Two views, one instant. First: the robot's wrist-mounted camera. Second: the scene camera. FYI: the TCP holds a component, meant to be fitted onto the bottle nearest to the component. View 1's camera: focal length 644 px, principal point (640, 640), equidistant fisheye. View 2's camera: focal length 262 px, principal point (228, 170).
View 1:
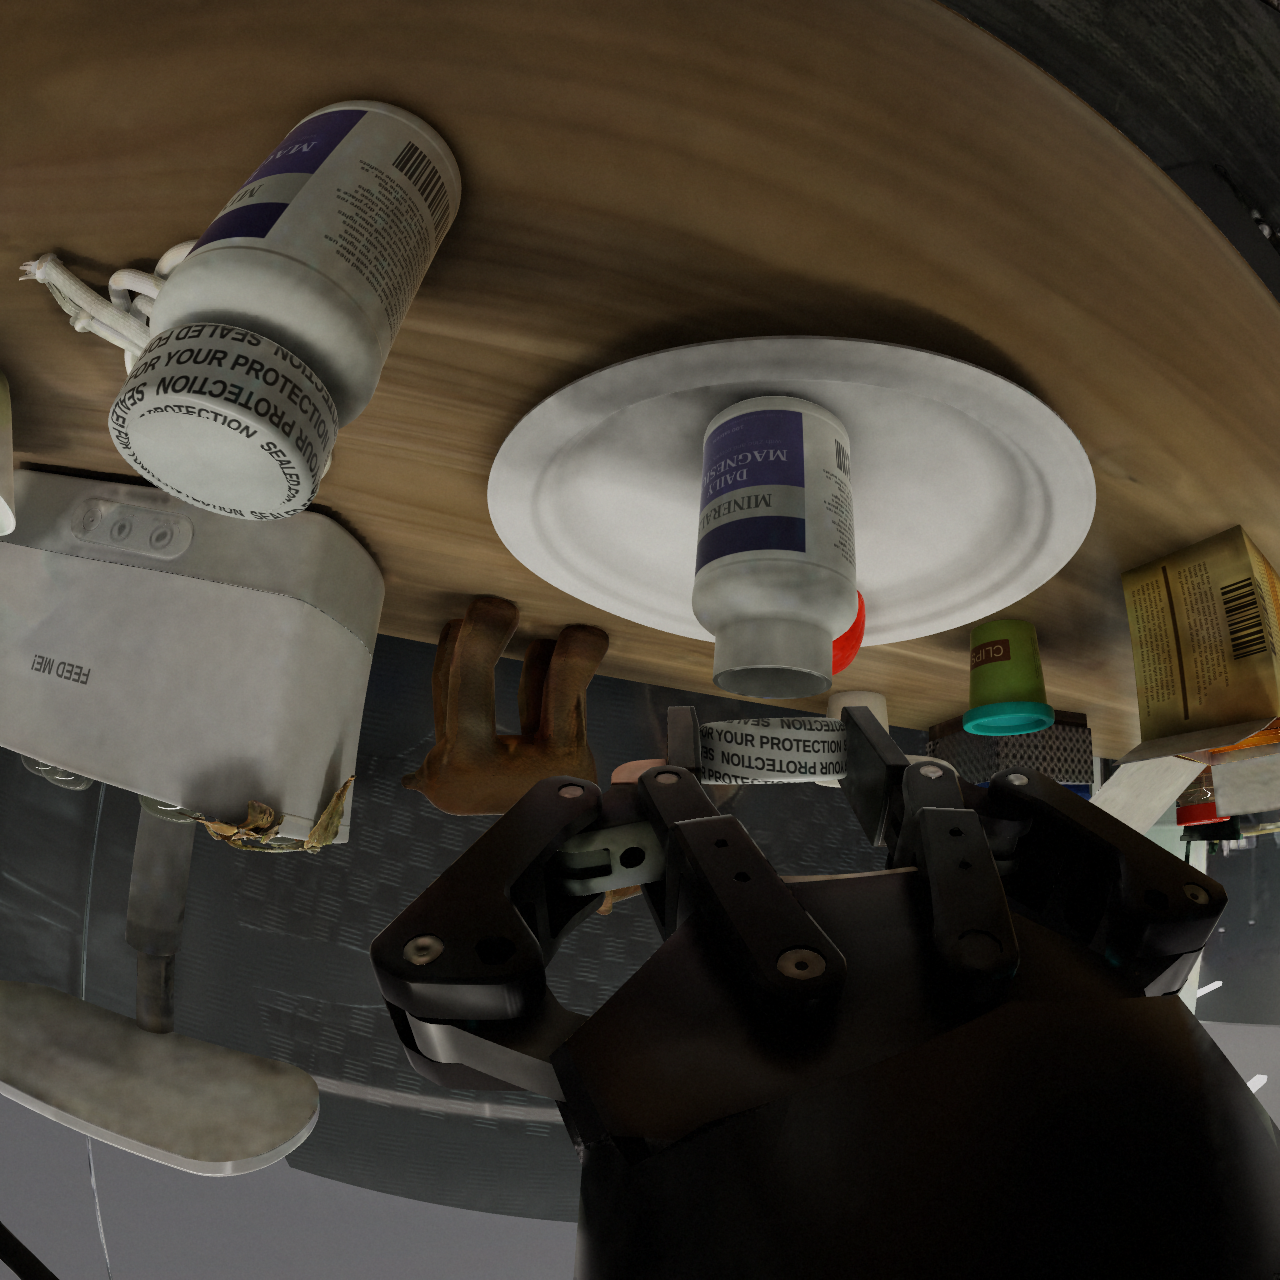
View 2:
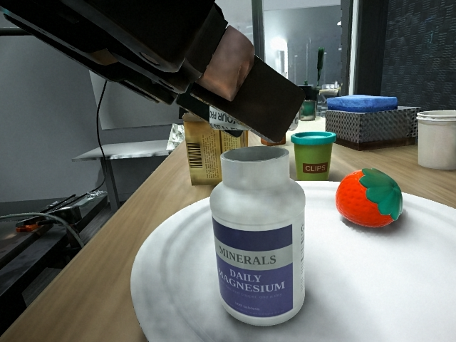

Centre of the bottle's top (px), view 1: (772, 684)
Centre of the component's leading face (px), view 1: (770, 723)
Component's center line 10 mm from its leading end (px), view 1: (771, 761)
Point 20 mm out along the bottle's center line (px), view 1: (768, 758)
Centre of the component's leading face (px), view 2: (252, 130)
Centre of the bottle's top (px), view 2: (254, 152)
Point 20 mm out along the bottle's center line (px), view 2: (252, 109)
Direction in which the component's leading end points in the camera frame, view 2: [-0.02, 0.99, 0.15]
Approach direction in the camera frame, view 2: [0.08, 0.95, 0.29]
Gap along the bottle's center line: 10.6 mm
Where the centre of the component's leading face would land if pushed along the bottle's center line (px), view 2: (254, 152)
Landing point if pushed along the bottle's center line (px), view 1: (772, 684)
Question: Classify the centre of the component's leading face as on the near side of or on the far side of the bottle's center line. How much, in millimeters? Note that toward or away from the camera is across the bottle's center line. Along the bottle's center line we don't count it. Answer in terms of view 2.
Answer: 0.1 mm to the near side
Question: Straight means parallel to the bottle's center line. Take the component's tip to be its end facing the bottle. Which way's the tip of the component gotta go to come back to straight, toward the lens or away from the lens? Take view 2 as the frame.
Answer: Away
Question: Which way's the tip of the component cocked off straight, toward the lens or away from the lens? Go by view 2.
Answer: Toward
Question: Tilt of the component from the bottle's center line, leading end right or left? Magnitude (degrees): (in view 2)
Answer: 5 degrees left
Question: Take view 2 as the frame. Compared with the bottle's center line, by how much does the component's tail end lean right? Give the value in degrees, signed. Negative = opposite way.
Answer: 5
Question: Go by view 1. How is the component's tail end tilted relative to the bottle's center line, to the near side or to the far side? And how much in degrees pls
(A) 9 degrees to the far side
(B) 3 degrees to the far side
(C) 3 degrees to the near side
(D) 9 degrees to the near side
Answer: A
